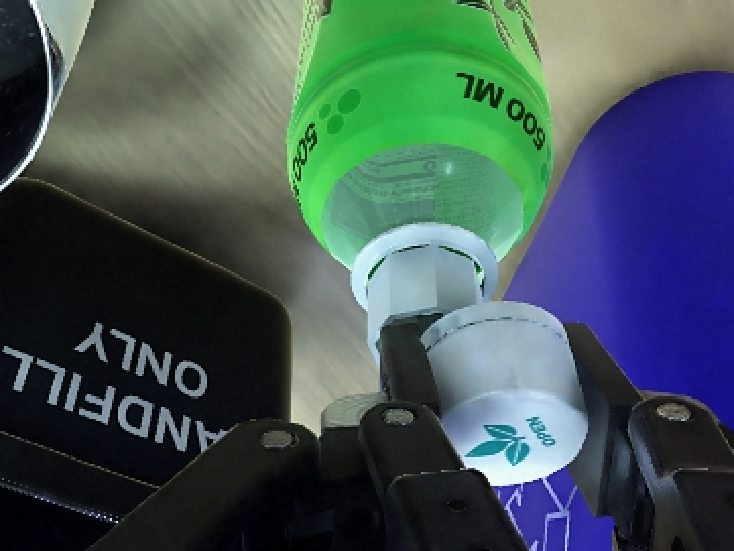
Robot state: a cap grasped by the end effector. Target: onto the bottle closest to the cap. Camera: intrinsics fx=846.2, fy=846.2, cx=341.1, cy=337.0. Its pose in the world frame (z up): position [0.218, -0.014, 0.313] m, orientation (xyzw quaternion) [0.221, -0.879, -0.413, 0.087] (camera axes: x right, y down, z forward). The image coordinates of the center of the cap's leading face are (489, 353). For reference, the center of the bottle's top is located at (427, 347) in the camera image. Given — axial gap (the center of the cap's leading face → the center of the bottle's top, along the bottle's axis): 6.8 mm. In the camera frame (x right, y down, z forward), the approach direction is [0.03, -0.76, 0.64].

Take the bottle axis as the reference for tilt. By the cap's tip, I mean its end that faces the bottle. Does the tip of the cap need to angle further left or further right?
Further right
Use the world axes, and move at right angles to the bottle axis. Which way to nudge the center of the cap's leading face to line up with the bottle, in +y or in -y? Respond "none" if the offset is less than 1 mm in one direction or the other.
+y
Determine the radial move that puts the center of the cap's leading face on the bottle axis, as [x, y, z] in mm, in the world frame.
[6.7, 11.0, 0.0]
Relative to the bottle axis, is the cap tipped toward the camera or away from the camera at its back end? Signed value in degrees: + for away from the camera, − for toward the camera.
-1
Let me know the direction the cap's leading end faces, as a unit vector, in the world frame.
[0.04, 0.05, -1.00]
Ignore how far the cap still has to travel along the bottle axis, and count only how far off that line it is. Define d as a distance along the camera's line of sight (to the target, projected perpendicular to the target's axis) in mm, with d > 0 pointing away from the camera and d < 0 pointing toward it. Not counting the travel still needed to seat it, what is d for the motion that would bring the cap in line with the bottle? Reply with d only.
5
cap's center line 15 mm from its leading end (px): (500, 417)
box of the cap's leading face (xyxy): [412, 299, 567, 400]
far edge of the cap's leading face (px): (490, 400)
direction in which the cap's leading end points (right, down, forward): [-0.03, -0.75, 0.66]
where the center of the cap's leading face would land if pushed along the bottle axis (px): (486, 326)
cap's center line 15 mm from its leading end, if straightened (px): (495, 418)
